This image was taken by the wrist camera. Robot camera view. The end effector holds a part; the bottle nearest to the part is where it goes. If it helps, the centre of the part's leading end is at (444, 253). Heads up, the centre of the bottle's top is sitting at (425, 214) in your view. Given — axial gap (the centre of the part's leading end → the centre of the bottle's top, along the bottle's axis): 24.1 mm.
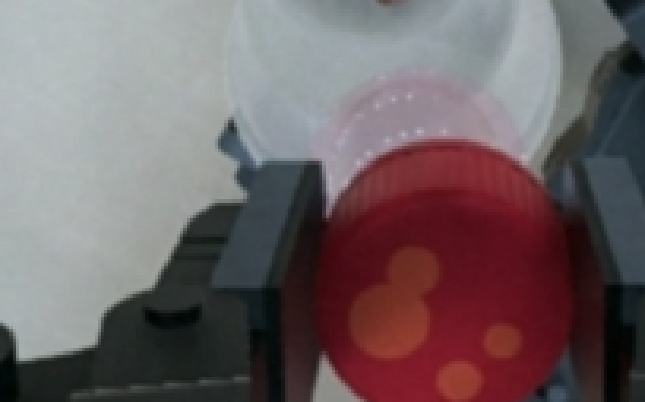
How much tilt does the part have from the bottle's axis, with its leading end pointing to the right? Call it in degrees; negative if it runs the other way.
6
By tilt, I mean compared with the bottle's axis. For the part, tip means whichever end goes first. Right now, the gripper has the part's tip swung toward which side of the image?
Right
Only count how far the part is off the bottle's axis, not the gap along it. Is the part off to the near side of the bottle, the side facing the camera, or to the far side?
near
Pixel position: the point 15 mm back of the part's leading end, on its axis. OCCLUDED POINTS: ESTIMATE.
(445, 311)
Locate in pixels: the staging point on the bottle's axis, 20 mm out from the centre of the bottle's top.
(441, 276)
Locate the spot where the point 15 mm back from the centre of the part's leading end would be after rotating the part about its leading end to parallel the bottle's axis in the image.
(459, 310)
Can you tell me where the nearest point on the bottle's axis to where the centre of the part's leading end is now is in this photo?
(444, 291)
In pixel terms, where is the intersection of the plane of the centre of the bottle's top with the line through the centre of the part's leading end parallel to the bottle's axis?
(424, 180)
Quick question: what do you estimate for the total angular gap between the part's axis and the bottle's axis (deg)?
6 degrees
